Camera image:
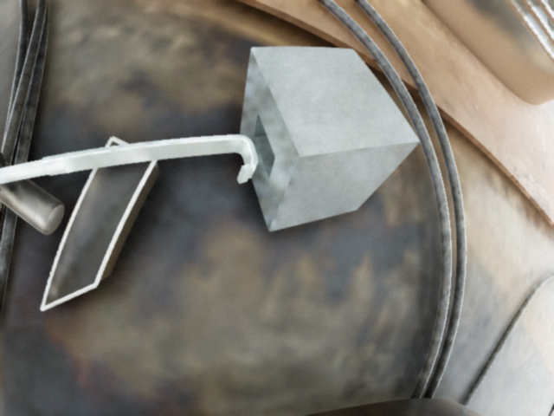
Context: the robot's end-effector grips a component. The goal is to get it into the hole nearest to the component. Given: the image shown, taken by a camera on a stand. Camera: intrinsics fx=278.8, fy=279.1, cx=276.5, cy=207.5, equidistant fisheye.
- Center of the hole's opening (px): (263, 145)
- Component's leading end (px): (253, 157)
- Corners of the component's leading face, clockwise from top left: (251, 136), (261, 164), (254, 178), (245, 150)
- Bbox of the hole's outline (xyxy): [253, 112, 275, 178]
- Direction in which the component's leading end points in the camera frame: [0.90, -0.14, 0.41]
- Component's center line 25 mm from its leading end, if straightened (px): (180, 170)
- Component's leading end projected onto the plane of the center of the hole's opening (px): (260, 156)
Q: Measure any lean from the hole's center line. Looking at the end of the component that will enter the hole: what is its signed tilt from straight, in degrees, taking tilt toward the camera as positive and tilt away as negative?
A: -7°
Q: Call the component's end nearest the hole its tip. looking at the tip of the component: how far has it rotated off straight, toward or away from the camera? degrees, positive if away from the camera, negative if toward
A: +7°
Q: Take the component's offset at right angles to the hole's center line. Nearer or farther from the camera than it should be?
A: farther
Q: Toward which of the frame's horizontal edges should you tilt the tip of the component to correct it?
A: Toward the top edge
